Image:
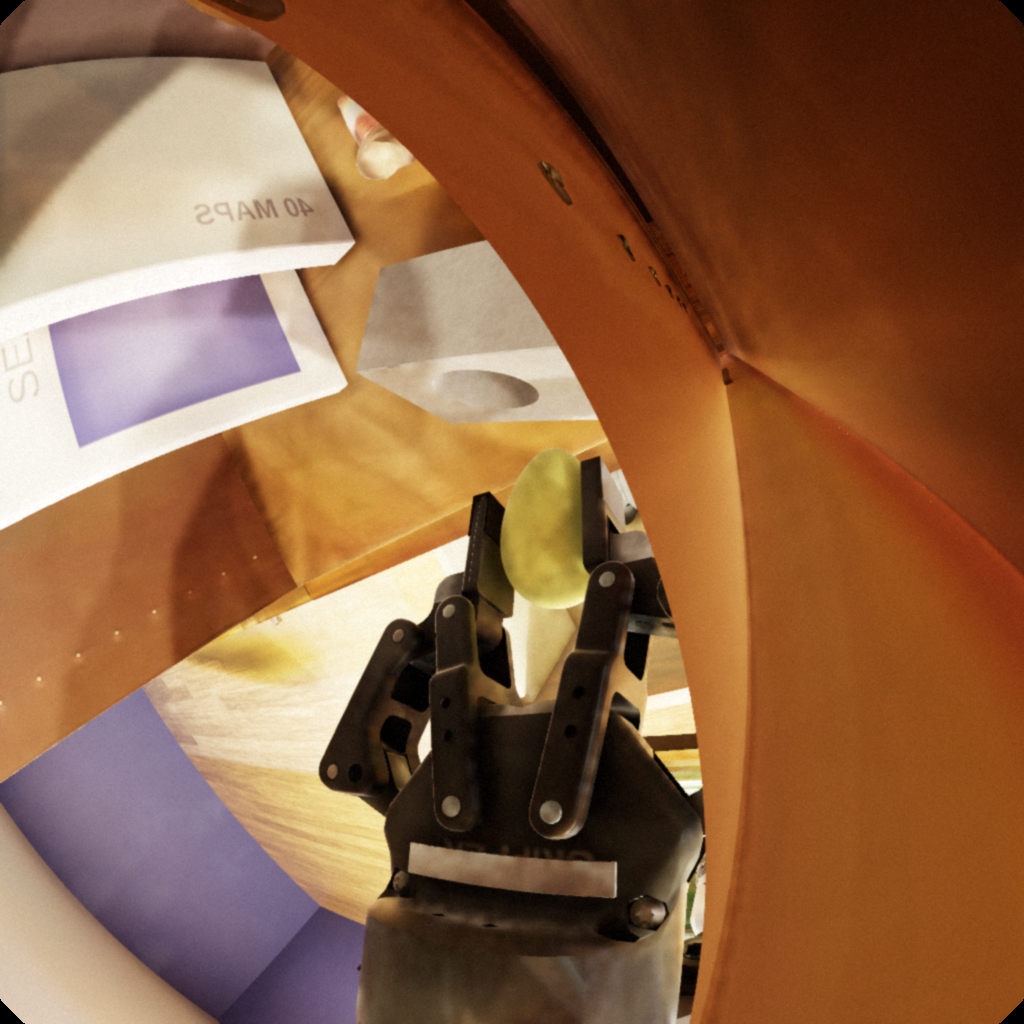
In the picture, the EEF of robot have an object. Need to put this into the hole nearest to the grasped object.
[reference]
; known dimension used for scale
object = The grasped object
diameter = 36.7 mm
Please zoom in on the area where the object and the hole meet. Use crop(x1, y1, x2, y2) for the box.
crop(380, 270, 750, 640)
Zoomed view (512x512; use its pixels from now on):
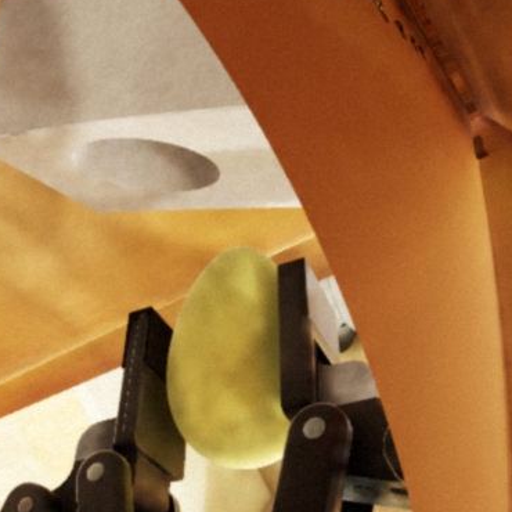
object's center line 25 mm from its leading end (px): (243, 347)
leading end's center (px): (240, 247)
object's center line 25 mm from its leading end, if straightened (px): (230, 347)
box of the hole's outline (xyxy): [72, 137, 220, 191]
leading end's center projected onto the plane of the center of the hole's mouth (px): (247, 175)
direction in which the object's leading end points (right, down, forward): [-0.01, -0.99, 0.16]
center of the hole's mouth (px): (145, 167)
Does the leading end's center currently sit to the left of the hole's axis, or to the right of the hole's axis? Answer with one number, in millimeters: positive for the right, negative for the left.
26.2
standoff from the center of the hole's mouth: 19.1 mm
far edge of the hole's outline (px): (148, 190)
